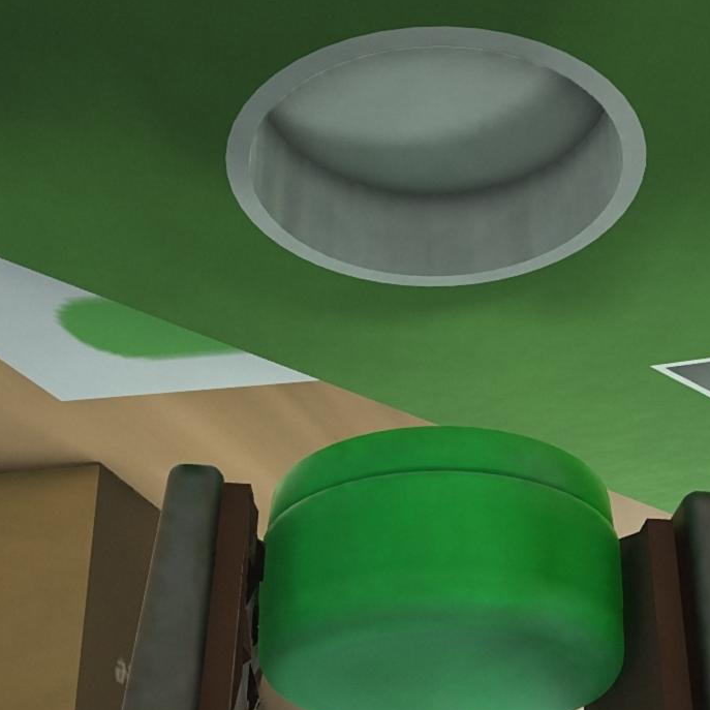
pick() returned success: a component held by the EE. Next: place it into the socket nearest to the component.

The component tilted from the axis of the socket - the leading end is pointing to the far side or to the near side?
Far side
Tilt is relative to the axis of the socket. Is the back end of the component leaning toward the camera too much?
Yes
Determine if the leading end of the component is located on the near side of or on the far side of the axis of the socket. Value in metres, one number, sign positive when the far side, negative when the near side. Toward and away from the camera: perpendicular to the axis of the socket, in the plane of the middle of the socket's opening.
0.0129
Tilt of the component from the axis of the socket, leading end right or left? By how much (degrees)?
0°
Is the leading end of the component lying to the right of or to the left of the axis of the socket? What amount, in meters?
Right, 0.0001 m
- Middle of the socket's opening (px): (435, 178)
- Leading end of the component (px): (440, 515)
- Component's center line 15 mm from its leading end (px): (440, 681)
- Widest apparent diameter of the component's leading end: 340 px
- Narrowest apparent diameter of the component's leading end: 160 px
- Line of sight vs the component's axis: 62°
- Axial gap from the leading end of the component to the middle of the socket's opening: 0.0253 m
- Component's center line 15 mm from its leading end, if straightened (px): (442, 688)
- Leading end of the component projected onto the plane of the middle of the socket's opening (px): (437, 262)
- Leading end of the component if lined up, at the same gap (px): (438, 458)
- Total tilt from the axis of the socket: 8°
